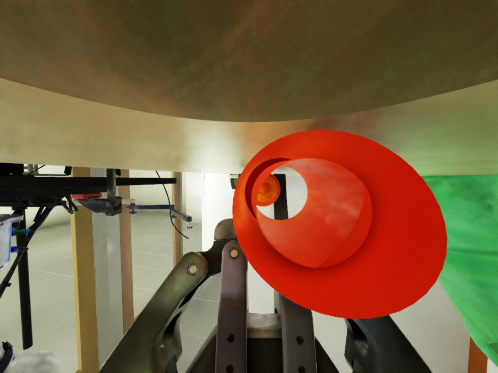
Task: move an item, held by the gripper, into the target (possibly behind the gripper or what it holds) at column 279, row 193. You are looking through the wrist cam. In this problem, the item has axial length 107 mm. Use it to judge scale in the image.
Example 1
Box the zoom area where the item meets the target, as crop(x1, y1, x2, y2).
crop(220, 130, 350, 260)
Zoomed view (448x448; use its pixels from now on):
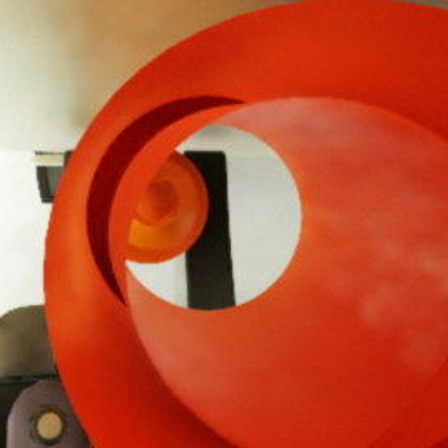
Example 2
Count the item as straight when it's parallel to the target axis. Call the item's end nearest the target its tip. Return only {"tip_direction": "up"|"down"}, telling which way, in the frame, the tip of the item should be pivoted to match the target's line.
{"tip_direction": "down"}
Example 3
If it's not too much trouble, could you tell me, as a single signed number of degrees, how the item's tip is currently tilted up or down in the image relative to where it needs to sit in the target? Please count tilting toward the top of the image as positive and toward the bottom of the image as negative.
+4°
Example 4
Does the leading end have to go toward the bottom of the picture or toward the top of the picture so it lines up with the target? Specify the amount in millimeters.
Up, 0.1 mm
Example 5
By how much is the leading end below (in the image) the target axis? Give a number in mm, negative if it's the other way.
0.1
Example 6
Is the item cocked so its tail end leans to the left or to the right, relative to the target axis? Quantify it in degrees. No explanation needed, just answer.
Left, 1°
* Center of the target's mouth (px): (206, 217)
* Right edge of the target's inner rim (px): (301, 217)
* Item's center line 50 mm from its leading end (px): (139, 206)
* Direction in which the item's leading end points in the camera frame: [-0.03, -0.03, -1.00]
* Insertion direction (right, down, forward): [-0.05, 0.04, -1.00]
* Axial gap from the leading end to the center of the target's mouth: 25.0 mm
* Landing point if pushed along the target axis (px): (174, 219)
